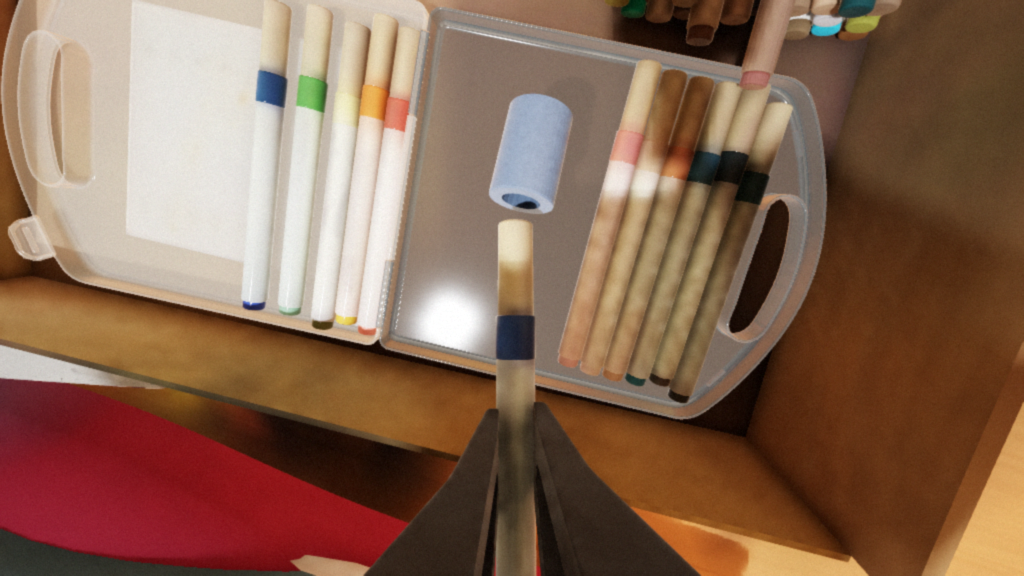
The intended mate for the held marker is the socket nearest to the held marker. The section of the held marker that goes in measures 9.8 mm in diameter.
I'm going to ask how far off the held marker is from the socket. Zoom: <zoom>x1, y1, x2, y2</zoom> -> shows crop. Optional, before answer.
<zoom>380, 120, 580, 320</zoom>
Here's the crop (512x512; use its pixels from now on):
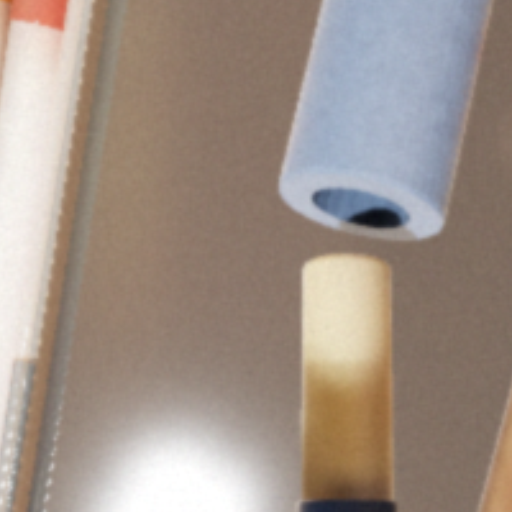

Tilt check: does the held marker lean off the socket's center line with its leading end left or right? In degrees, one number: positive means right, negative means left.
-13

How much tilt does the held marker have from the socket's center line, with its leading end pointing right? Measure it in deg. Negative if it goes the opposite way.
-13

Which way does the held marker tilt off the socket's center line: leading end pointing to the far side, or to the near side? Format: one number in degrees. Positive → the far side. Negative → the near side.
-1

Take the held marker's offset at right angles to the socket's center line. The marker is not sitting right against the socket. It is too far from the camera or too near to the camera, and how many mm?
Too near to the camera, by 3 mm.

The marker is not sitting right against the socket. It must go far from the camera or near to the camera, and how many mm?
Far from the camera, by 3 mm.
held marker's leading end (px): (346, 262)
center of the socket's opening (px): (360, 208)
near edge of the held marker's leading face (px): (349, 251)
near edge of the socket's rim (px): (364, 191)
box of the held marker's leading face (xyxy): [302, 251, 390, 273]
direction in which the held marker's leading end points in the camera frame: [0.00, -1.00, 0.10]
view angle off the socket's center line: 71 degrees
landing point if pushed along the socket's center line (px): (361, 200)
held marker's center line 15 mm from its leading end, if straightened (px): (316, 393)
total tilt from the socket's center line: 13 degrees
